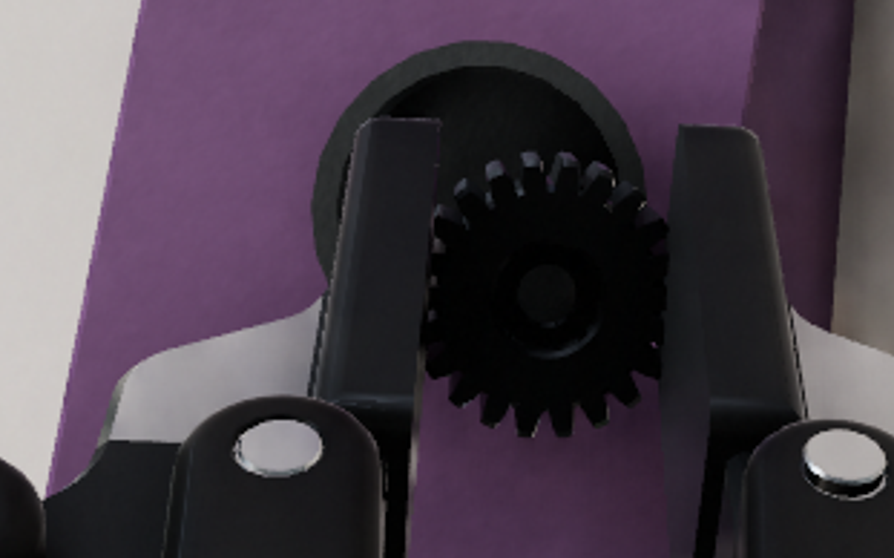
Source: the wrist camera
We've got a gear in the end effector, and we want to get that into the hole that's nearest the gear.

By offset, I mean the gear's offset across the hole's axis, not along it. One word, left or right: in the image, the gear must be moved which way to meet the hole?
left
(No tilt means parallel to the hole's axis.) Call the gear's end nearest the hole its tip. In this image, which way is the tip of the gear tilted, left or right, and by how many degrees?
Left, 6 degrees
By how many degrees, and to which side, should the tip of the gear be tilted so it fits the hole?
6° to the right
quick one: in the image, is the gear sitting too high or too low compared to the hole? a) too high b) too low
b
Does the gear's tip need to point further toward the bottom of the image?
Yes
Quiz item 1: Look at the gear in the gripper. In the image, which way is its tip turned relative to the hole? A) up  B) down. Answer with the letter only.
A
